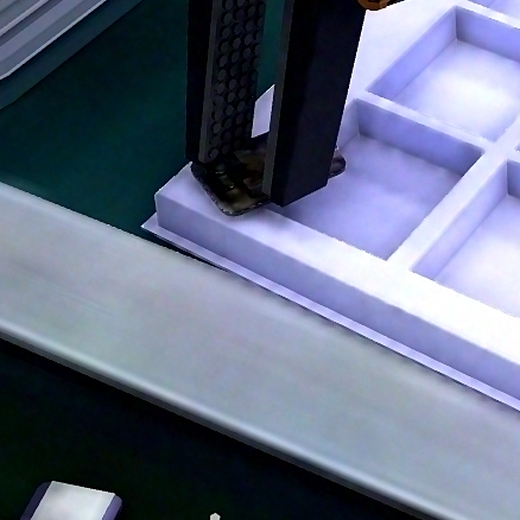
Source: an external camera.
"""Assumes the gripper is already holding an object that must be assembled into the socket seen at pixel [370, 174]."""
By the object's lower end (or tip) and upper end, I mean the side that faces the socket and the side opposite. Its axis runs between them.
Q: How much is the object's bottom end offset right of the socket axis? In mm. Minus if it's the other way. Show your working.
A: Lower end at (269, 168), socket at (370, 174)
Gap along the axis ≈ 2.1 mm
Pushed straight in, it lands at (270, 173)
Its miss has a component of 99.5 px left
Scale that way ≈ 3.45 px/mm
Offset = 99.5 / 3.45 = 28.8 mm
Answer: -28.8
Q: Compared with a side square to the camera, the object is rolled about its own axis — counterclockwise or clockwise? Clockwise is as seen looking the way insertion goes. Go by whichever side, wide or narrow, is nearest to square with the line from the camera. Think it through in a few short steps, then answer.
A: Across its lower end, its midline runs from (206, 193) to (329, 144)
Square to the camera, that would run from (199, 175) to (337, 160)
So it's rolled about 23° counterclockwise
Answer: counterclockwise
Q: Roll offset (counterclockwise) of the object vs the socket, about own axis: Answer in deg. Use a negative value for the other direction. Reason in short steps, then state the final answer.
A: Across its lower end, its midline runs from (206, 193) to (329, 144)
Matched to the socket, that would run from (227, 208) to (308, 130)
So it's rolled about 26° clockwise
Answer: -26
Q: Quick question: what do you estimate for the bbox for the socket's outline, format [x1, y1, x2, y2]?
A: [246, 97, 486, 260]
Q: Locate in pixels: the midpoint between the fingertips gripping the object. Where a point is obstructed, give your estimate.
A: (257, 163)
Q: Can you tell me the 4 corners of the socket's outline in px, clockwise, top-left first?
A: (246, 199), (355, 97), (486, 150), (386, 260)
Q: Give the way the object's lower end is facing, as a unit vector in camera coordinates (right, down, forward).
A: [-0.07, 0.65, 0.76]
